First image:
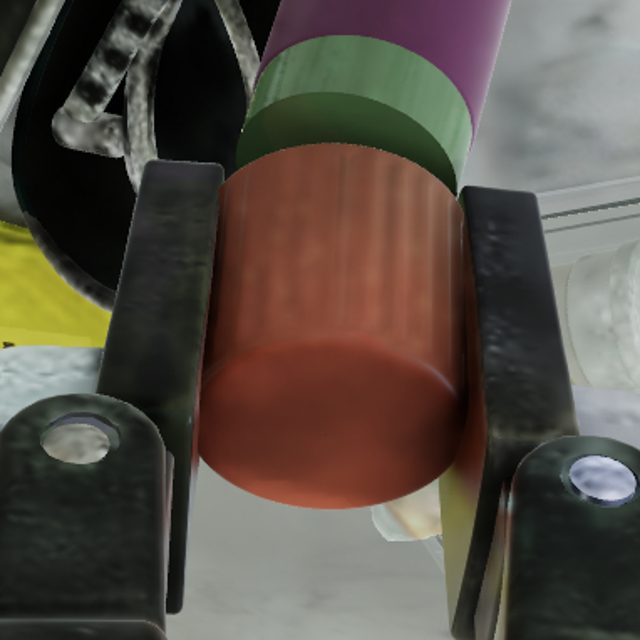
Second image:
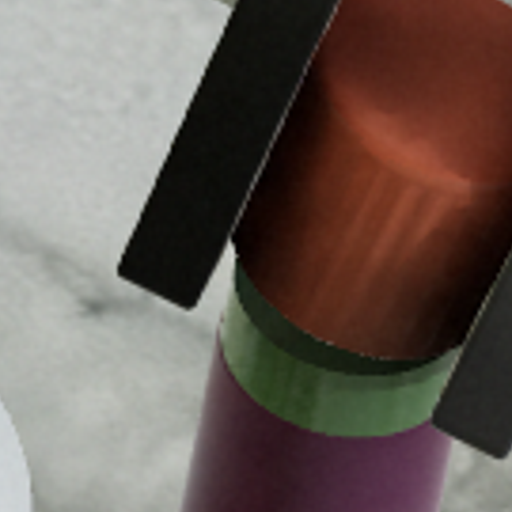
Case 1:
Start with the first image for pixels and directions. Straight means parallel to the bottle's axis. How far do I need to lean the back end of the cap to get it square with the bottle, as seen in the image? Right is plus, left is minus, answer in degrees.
-10°
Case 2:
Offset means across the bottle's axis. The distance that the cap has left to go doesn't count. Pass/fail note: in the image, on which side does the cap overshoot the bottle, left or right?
Right
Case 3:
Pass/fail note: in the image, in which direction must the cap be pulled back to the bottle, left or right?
Left
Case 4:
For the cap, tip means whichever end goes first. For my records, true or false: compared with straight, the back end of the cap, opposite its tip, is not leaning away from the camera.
True
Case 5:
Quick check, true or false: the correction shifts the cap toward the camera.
True
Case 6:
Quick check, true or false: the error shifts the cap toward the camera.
False
